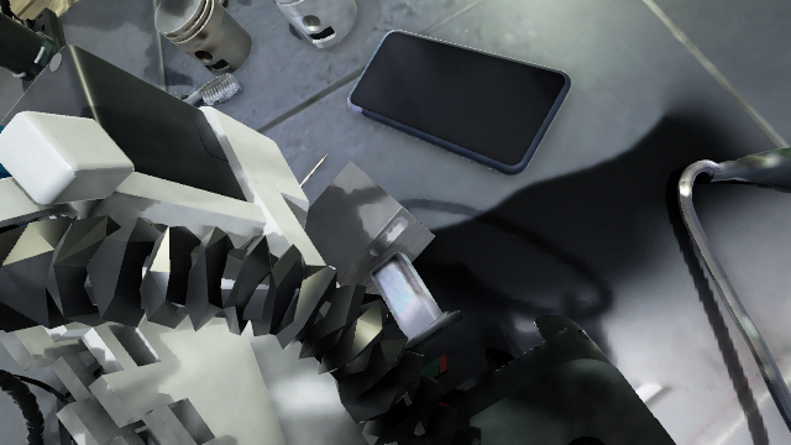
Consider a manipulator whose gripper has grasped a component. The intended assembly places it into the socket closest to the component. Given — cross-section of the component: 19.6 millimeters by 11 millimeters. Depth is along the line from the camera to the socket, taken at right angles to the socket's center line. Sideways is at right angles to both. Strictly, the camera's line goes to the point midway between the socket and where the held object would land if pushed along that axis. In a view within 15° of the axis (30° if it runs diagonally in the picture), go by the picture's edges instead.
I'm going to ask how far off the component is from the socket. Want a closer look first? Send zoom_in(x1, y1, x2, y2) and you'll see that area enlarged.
zoom_in(290, 190, 490, 390)
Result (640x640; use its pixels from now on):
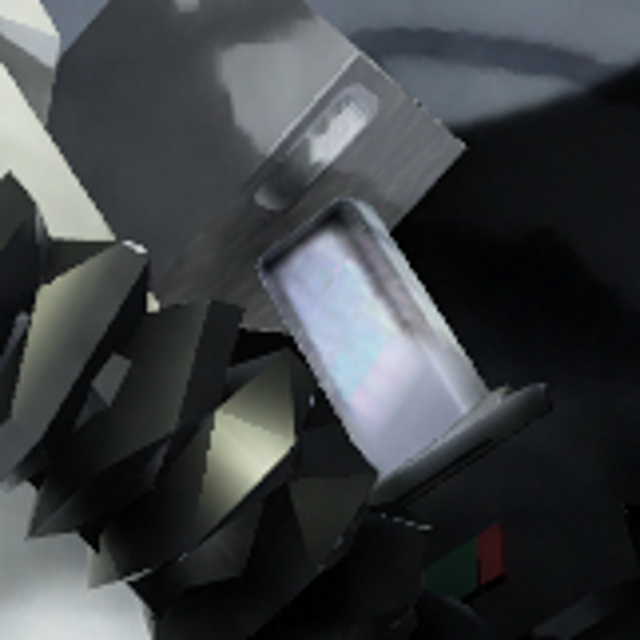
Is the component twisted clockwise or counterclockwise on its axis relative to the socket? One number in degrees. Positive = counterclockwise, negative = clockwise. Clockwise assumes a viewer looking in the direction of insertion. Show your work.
Across its leading end, its midline runs from (262, 262) to (355, 193)
Matched to the socket, that would run from (260, 261) to (356, 194)
So it's rolled about 3° counterclockwise
Answer: +3
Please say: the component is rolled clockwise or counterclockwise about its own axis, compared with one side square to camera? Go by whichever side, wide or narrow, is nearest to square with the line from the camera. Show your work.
Across its leading end, its midline runs from (262, 262) to (355, 193)
Square to the camera, that would run from (256, 259) to (359, 197)
So it's rolled about 17° counterclockwise
Answer: Counterclockwise
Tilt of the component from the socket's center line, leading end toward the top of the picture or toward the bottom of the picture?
Up
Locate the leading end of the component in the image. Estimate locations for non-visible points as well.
(308, 228)
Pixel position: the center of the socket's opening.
(314, 154)
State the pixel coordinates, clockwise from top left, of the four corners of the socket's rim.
(346, 89), (375, 111), (284, 213), (248, 200)
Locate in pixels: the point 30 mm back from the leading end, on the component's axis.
(409, 397)
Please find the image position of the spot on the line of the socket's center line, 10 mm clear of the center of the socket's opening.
(355, 194)
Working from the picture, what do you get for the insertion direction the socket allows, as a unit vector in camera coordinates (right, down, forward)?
[-0.67, -0.62, 0.41]
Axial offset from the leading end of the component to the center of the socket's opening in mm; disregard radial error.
9.6 mm
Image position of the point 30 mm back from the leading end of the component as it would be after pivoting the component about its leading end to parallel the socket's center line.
(445, 365)
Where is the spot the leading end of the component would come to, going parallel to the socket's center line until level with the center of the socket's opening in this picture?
(268, 188)
